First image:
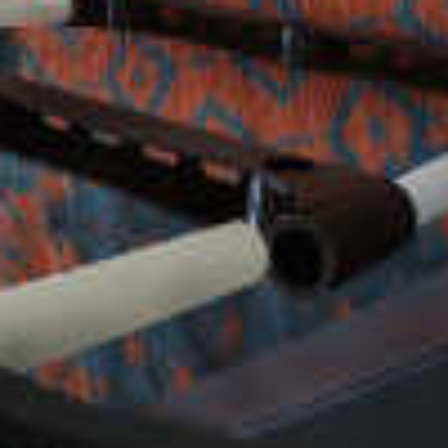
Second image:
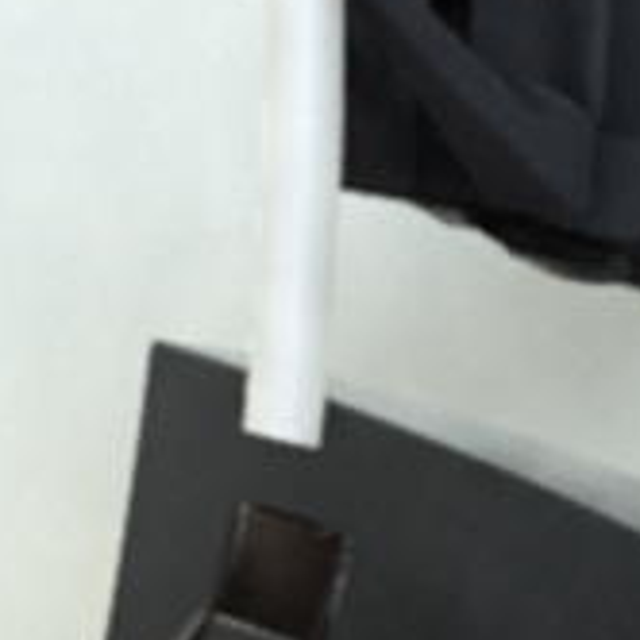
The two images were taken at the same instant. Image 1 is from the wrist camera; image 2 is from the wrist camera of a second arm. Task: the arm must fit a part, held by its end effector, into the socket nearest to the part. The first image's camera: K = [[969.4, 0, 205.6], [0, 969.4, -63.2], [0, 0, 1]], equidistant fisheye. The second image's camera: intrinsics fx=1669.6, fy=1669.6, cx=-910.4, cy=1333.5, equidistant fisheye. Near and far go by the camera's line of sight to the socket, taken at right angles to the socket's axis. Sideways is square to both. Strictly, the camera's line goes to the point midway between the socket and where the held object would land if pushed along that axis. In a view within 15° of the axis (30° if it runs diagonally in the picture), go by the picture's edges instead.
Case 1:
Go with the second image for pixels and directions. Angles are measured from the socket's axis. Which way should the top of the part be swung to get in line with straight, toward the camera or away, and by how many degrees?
Toward the camera, 2°
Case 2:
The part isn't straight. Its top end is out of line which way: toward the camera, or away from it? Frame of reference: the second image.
away
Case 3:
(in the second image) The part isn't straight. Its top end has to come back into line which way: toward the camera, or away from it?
toward
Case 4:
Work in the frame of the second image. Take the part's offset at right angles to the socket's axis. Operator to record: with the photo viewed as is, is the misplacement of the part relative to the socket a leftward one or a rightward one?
Leftward
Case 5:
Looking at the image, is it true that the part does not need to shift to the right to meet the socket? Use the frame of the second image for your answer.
No
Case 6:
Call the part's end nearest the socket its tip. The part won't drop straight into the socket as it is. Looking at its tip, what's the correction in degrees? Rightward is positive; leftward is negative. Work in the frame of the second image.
-3°
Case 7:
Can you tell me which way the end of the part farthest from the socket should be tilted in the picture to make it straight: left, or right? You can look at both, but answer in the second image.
Right
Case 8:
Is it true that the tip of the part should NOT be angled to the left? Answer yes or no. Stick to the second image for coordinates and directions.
no
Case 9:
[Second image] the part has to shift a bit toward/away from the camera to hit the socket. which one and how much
away, 4.1 mm
